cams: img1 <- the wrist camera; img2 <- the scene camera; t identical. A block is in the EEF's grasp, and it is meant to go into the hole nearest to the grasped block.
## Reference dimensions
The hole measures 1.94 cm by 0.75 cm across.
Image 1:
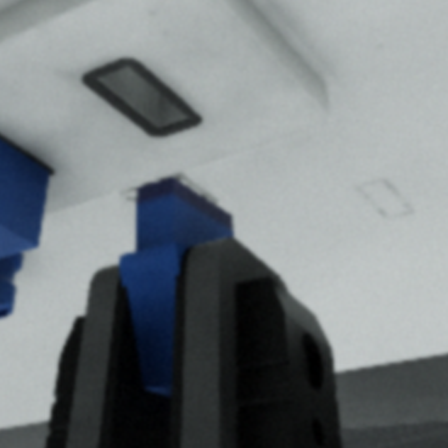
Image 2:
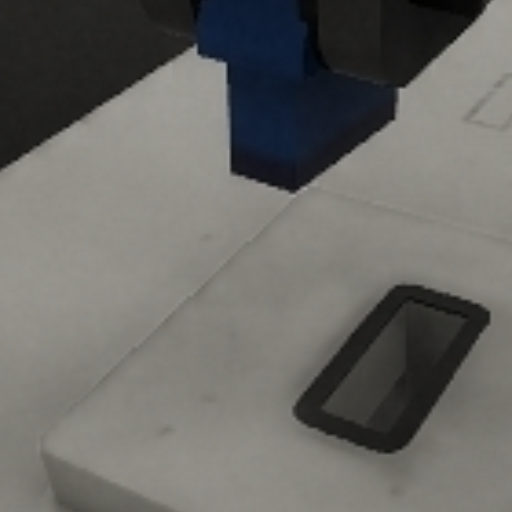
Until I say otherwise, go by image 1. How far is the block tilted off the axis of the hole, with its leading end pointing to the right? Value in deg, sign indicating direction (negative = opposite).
-2.0

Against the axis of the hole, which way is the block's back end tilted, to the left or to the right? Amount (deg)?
Right, 2.0 deg

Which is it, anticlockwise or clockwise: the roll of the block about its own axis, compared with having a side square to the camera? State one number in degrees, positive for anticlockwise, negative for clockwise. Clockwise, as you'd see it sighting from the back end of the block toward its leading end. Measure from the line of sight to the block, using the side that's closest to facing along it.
31.5

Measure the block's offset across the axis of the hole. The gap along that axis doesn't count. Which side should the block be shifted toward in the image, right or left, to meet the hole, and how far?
Left, 7.6 mm

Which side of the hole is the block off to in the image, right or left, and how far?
Right, 7.6 mm

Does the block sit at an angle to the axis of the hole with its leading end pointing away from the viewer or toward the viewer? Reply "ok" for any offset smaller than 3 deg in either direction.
Toward

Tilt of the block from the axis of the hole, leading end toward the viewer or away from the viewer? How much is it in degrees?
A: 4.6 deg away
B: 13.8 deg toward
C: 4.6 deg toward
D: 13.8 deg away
C

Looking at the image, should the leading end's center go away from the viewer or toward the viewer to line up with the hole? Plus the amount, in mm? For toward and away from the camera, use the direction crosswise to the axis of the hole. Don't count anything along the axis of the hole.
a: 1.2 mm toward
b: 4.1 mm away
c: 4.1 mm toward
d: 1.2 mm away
b

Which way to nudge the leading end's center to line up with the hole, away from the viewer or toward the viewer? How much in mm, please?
Away, 4.1 mm
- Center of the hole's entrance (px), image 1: (144, 100)
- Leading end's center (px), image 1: (186, 202)
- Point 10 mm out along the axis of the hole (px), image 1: (141, 149)
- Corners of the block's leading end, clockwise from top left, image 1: (136, 187), (172, 176), (232, 215), (198, 224)
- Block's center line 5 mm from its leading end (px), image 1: (187, 233)
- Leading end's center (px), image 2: (318, 144)
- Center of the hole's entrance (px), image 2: (397, 359)
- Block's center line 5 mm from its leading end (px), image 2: (319, 90)
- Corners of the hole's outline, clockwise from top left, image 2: (406, 295), (470, 315), (387, 435), (315, 408)
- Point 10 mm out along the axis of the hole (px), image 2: (398, 279)
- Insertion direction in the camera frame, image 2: [0.02, 0.76, 0.65]
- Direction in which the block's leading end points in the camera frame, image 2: [-0.04, 0.80, 0.60]
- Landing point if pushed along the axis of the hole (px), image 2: (327, 328)
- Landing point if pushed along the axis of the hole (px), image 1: (187, 88)
